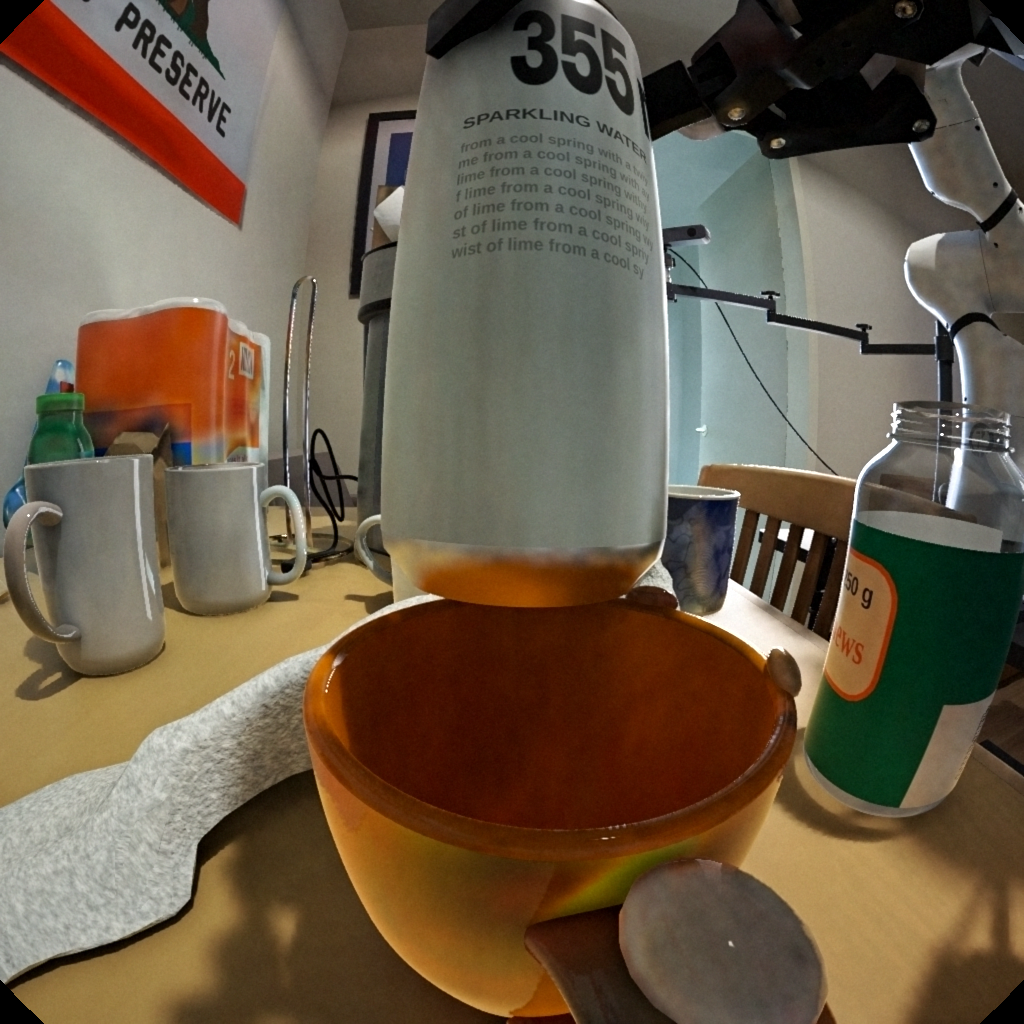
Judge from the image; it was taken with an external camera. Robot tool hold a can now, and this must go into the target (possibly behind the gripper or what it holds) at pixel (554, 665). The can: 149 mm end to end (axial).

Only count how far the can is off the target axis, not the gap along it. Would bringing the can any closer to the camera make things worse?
No

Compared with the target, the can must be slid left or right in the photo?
Right

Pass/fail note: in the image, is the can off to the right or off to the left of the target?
Off to the left

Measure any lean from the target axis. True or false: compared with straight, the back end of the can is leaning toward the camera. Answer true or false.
false

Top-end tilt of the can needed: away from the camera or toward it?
The top end needs tilting 6° toward the camera.
